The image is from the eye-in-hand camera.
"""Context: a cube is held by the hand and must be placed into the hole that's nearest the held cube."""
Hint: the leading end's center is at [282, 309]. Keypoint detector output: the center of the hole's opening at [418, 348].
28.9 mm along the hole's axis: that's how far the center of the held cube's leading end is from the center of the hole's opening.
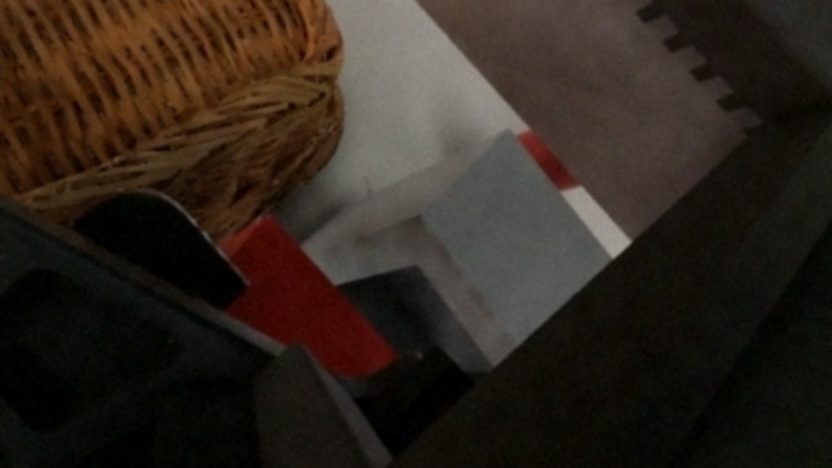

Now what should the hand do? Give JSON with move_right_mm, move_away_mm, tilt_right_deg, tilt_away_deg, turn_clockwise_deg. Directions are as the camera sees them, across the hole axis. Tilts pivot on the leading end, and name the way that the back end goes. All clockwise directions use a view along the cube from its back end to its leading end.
{"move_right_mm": 33.2, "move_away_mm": 12.8, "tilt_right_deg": -12, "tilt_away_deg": 10, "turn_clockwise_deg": -1}
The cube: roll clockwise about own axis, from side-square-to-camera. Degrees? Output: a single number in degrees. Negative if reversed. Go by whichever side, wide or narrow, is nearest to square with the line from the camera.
18
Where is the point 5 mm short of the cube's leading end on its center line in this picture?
[273, 322]
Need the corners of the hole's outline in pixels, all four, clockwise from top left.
[326, 287], [416, 264], [539, 429], [420, 417]
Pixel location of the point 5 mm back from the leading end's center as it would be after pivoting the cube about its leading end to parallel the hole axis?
[269, 320]
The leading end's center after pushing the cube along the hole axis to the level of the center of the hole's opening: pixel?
[349, 247]
